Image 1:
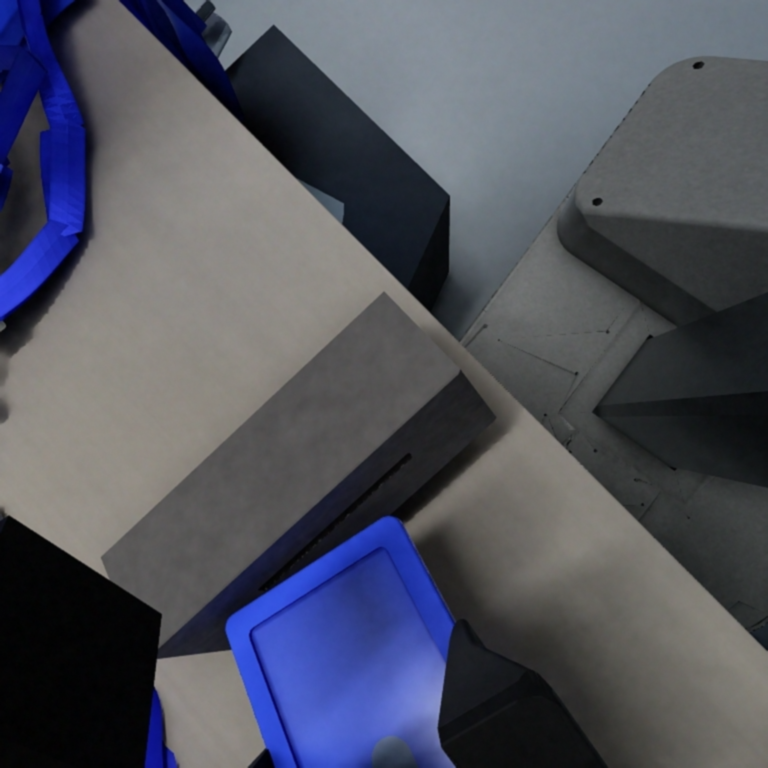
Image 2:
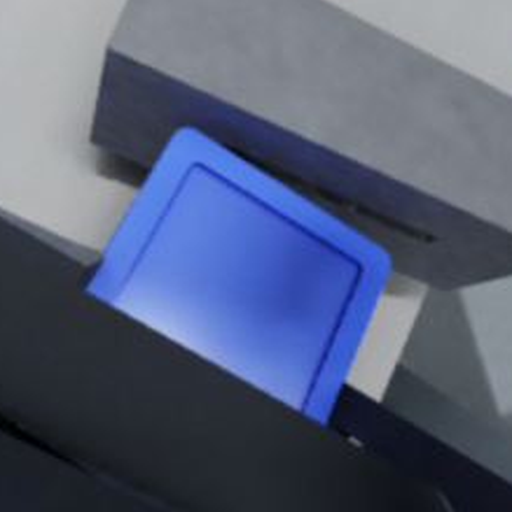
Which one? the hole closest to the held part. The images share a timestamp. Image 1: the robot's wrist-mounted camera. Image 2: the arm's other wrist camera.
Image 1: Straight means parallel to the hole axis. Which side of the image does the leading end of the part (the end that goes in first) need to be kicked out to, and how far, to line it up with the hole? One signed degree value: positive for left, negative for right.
8°

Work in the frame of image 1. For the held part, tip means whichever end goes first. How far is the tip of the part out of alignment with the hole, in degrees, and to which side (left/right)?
8 degrees, right

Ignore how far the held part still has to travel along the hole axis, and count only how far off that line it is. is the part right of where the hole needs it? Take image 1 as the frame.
no

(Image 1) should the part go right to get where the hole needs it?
yes

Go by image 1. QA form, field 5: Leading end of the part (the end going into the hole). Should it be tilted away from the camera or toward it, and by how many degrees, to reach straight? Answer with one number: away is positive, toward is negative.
5°

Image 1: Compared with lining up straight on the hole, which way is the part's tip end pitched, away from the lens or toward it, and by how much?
Toward the lens, 5°
